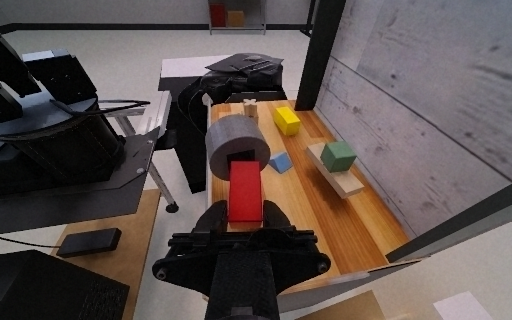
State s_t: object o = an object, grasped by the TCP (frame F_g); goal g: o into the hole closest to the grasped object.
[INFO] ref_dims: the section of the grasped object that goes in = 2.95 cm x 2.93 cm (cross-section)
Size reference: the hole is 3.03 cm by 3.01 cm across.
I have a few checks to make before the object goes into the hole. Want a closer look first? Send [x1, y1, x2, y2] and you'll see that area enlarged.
[190, 110, 330, 250]
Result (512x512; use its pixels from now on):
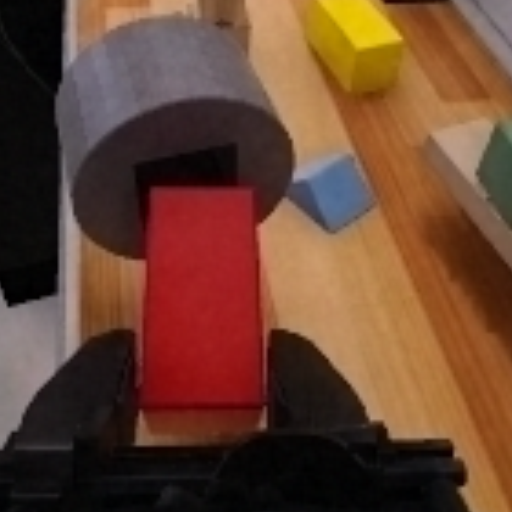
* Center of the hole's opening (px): x=188, y=189
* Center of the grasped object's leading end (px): x=203, y=211
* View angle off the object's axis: 61°
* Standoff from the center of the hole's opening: 6.9 mm
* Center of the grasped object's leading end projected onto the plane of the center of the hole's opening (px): x=197, y=195
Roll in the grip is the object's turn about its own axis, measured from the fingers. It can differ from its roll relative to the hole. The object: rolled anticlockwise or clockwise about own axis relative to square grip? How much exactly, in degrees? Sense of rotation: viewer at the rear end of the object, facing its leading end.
0°
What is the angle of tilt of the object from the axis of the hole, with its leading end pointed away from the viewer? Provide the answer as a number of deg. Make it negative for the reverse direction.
-9
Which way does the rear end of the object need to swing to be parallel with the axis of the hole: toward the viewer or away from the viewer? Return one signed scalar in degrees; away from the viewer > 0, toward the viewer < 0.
-9
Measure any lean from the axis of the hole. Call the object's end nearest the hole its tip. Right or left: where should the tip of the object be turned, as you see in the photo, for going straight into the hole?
left
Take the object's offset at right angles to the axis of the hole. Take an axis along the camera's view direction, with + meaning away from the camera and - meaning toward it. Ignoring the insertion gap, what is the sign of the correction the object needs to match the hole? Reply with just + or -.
-
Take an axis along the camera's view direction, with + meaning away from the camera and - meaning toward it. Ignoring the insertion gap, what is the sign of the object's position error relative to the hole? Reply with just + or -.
+
